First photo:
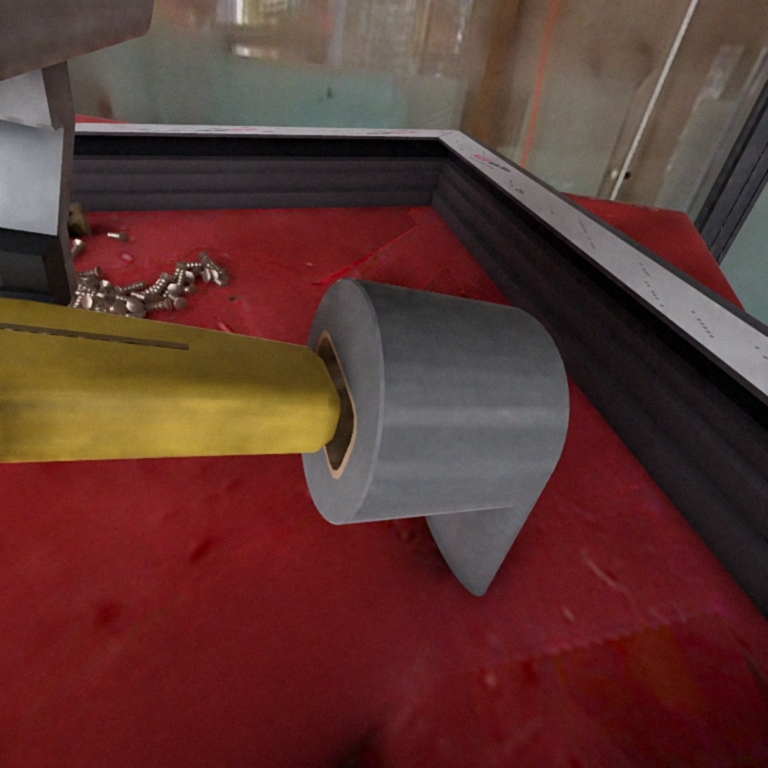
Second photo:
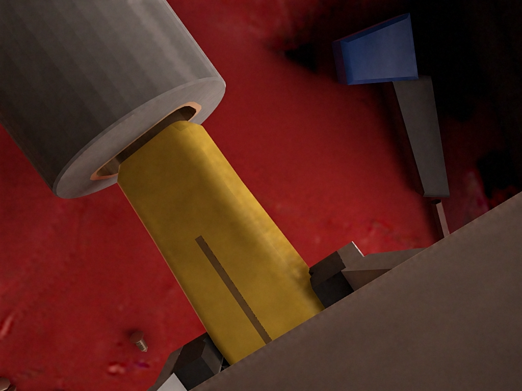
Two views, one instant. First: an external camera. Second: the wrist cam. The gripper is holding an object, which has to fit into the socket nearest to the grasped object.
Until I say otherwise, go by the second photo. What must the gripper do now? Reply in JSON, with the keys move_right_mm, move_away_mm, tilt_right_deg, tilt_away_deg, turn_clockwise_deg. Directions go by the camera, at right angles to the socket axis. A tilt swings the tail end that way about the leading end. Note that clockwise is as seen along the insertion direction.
{"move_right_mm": -0.9, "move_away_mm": 2.3, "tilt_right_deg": 2, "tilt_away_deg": -1, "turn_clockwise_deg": 11}
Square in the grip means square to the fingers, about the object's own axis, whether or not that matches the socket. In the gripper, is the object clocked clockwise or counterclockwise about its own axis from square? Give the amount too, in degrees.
12° counterclockwise
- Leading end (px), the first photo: (325, 396)
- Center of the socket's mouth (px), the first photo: (329, 399)
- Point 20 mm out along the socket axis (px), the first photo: (235, 395)
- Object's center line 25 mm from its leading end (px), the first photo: (200, 387)
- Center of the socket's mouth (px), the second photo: (147, 142)
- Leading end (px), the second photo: (153, 143)
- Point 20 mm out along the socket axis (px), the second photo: (190, 200)
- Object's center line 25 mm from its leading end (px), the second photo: (204, 220)
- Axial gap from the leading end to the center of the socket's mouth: 1.7 mm
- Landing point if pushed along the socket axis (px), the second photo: (149, 138)
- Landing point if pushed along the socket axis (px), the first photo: (333, 397)
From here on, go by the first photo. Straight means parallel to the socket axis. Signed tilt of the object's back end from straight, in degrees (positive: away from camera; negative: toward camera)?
+2°
